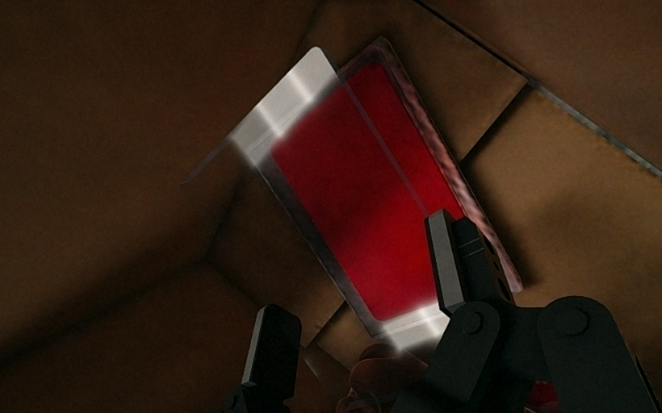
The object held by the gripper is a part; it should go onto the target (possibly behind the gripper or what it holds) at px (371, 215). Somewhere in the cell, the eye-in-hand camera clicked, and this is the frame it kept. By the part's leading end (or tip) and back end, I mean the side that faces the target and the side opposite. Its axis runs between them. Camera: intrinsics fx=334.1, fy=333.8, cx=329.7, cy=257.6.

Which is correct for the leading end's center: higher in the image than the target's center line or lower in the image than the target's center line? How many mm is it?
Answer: Lower, 10.3 mm

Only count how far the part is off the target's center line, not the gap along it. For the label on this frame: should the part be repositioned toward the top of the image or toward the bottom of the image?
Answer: Top

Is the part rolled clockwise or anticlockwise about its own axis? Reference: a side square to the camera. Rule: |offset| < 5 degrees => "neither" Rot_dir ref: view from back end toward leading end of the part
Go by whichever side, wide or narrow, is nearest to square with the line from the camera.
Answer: Clockwise

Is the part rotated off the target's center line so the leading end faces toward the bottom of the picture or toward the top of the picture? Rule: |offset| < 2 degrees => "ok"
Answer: ok

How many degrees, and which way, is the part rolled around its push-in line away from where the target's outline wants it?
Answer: 2° counterclockwise.

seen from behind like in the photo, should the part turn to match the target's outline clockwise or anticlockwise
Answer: clockwise

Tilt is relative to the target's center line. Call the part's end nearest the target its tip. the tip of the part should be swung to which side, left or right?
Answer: left

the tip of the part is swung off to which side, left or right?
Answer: right
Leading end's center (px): (333, 261)
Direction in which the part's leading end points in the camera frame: [0.41, -0.37, 0.83]
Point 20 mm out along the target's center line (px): (360, 227)
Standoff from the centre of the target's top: 37.4 mm
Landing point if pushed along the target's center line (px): (359, 234)
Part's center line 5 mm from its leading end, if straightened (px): (328, 266)
